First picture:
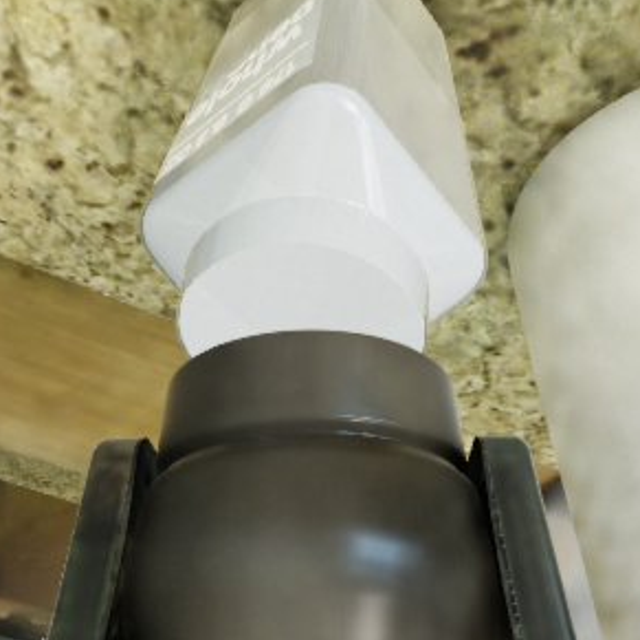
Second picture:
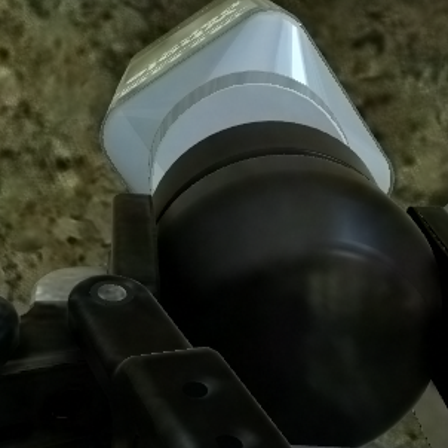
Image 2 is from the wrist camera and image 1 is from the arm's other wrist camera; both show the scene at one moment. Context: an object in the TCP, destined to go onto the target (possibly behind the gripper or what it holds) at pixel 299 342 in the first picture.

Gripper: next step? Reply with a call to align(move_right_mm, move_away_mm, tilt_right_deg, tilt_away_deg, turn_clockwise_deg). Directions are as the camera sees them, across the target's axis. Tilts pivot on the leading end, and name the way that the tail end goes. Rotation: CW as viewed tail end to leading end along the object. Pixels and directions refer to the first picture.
align(-2.9, -6.7, -6, -12, 0)
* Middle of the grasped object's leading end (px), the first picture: (310, 400)
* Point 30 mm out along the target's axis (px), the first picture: (278, 512)
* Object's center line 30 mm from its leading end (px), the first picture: (313, 603)
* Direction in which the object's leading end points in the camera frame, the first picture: [0.00, -0.81, 0.59]
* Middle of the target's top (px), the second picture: (252, 185)
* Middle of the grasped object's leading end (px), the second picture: (262, 228)
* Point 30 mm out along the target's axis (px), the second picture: (265, 230)
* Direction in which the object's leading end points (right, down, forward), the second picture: [0.02, -0.45, 0.89]
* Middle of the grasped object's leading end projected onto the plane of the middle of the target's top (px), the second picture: (259, 218)
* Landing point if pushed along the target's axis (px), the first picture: (313, 369)
